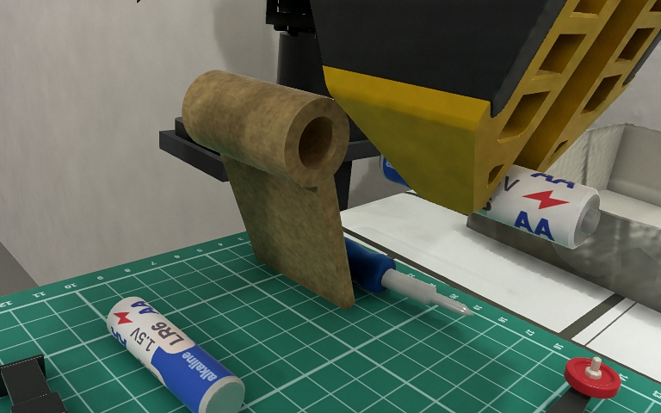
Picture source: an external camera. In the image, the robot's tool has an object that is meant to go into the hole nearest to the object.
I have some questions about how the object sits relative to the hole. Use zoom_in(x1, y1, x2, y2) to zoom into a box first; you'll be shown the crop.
zoom_in(270, 10, 640, 380)
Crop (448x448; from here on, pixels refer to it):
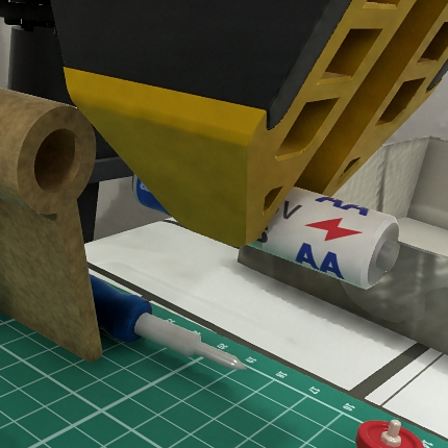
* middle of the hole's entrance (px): (58, 161)
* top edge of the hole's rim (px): (68, 129)
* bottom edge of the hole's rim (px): (48, 192)
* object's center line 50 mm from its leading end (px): (387, 255)
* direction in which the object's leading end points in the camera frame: [-0.71, -0.32, 0.63]
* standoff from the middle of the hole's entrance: 23 mm
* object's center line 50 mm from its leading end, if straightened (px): (390, 250)
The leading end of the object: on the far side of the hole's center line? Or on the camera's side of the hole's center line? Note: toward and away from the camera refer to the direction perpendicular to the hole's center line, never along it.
far side
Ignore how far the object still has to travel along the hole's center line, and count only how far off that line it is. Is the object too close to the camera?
No.
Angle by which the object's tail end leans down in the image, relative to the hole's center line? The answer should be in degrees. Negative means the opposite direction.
1
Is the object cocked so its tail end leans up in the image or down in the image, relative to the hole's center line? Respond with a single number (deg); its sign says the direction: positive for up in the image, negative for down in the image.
-1
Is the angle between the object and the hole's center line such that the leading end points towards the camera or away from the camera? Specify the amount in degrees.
0°
